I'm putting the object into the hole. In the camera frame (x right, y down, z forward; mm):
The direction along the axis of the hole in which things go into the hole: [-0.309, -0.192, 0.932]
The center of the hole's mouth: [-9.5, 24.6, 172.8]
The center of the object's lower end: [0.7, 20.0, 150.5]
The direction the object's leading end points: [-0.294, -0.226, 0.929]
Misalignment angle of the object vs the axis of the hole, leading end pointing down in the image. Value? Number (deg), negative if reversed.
-2
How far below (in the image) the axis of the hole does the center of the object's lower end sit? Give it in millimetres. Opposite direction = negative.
-9
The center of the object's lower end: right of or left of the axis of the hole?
Right
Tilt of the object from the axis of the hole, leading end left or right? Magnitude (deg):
Right, 1 deg
